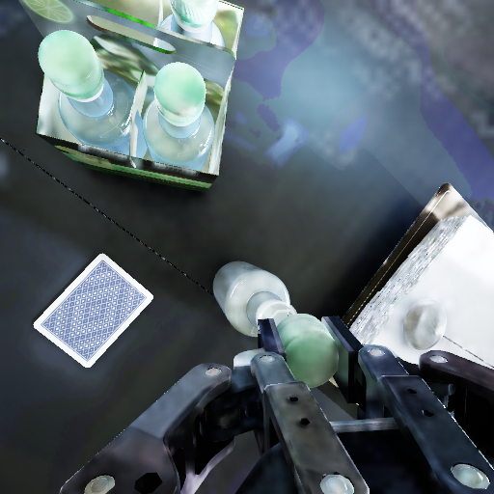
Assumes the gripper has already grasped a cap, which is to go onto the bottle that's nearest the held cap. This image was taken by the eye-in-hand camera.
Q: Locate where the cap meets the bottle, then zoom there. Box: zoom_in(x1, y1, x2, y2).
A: zoom_in(240, 270, 350, 380)
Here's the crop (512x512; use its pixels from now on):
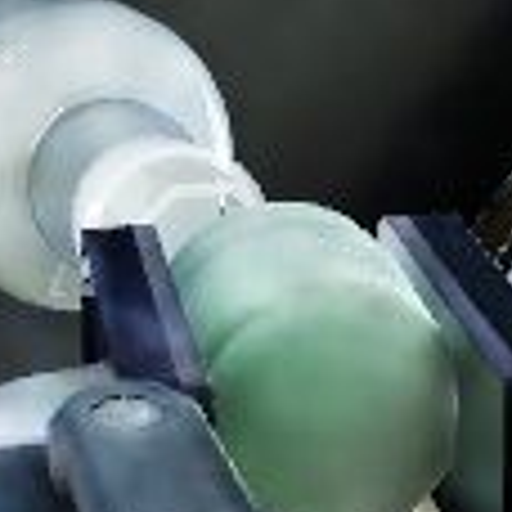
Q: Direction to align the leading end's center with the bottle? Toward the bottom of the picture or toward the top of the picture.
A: Down
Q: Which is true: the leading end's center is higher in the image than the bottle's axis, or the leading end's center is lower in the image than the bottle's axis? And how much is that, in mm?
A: Higher, 3.0 mm
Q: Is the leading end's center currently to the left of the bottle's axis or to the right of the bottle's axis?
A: Left
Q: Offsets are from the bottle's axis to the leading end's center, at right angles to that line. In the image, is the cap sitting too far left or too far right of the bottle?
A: Left
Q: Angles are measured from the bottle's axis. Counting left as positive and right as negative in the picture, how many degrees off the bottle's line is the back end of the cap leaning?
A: 7°
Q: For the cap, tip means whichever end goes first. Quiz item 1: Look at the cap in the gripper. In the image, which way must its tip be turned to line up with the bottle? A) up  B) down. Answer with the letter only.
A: B
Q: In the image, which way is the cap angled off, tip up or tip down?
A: Tip up
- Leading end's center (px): [275, 322]
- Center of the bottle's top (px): [204, 265]
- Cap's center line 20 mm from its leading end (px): [325, 422]
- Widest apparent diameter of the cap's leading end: 256 px
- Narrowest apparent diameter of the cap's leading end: 235 px
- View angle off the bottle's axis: 22°
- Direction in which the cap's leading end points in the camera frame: [-0.07, -0.18, 0.98]
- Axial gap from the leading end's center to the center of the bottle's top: 32.8 mm
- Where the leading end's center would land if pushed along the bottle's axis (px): [182, 240]
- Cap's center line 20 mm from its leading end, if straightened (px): [352, 389]
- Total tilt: 10°
